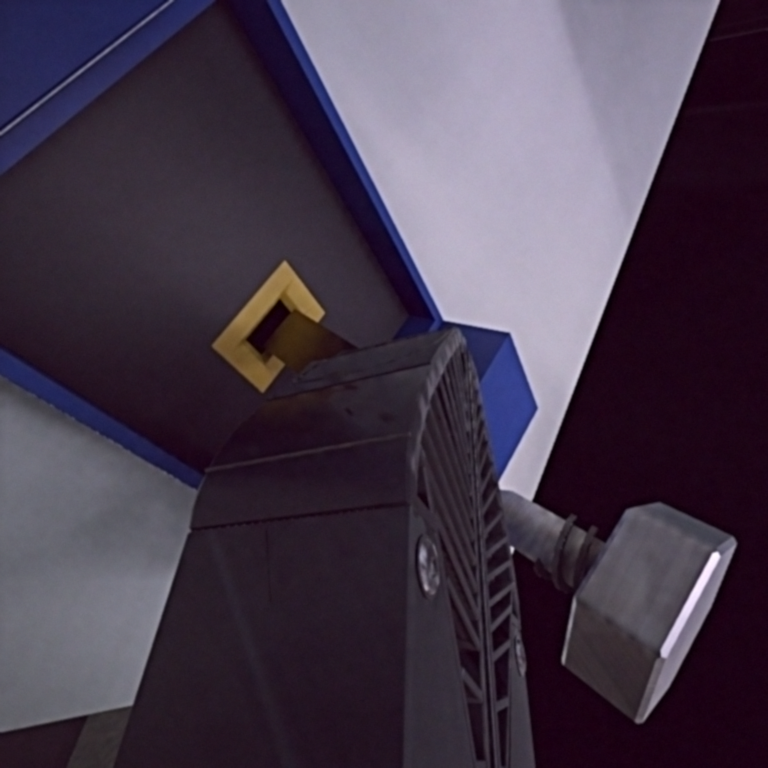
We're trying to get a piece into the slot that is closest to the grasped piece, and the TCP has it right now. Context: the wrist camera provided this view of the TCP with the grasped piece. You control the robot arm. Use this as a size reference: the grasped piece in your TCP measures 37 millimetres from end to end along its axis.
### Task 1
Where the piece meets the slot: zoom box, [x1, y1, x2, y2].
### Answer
[200, 250, 380, 430]
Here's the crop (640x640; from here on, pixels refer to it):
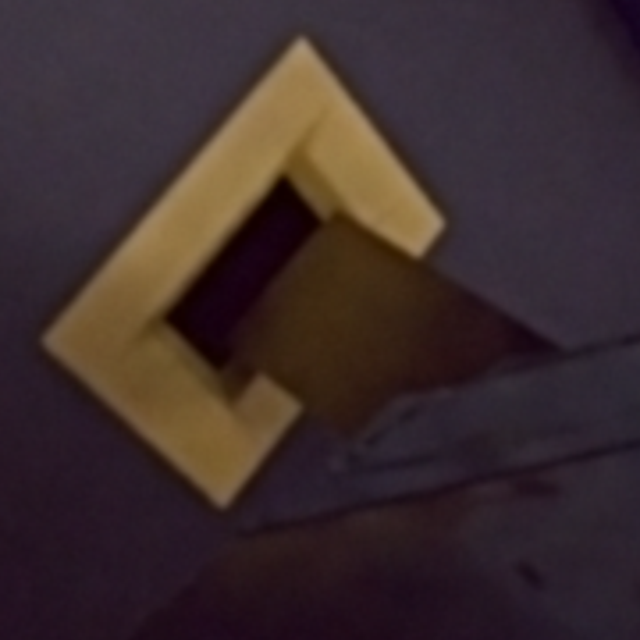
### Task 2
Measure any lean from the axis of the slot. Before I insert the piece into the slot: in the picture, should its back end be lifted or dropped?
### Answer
Lifted
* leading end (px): (300, 293)
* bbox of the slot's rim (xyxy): [154, 153, 362, 399]
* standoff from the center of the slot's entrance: 1.4 mm
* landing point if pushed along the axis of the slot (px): (288, 290)
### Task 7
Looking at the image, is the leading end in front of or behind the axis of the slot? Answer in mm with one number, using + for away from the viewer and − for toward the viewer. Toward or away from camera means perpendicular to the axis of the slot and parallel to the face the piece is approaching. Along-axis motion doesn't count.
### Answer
2.1
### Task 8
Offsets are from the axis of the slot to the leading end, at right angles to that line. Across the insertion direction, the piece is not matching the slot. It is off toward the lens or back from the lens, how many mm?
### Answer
Back from the lens, 2.1 mm.
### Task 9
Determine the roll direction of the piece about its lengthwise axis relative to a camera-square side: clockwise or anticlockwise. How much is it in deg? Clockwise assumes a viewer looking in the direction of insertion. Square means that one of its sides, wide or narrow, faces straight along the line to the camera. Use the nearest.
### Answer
6° clockwise
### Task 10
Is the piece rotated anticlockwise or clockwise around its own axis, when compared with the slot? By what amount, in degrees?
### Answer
6° anticlockwise
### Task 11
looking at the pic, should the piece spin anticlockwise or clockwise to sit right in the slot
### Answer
clockwise
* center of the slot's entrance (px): (263, 276)
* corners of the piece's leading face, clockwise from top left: (336, 207), (376, 247), (266, 378), (221, 341)
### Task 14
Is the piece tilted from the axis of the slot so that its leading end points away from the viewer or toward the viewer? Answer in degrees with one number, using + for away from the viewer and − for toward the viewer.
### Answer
4
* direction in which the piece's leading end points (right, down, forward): [-0.62, -0.40, 0.68]
